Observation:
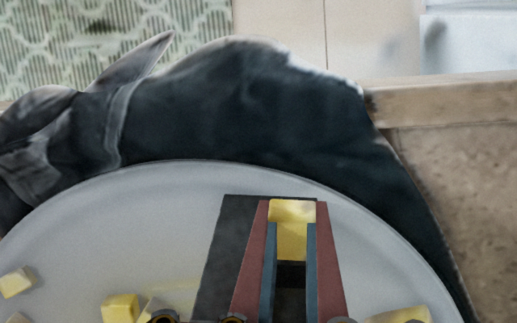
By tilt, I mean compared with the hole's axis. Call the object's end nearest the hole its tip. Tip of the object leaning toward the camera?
No

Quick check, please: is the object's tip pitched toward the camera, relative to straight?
No

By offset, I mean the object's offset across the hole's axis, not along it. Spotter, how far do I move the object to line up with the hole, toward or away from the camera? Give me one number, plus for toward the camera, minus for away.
+9.3 mm

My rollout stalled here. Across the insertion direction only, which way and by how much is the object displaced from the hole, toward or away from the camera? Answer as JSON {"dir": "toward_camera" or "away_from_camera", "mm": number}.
{"dir": "away_from_camera", "mm": 9.3}

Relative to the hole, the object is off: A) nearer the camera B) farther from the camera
B
